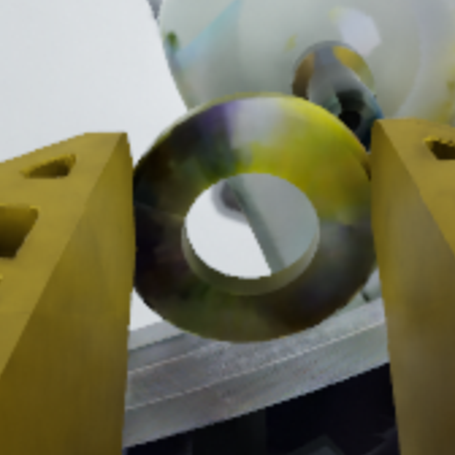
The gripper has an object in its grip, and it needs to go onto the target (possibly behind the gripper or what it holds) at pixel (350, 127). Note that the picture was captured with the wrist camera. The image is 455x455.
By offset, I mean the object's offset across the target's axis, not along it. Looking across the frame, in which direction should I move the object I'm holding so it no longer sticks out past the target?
To the right.
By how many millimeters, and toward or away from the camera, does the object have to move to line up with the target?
5 mm toward the camera.
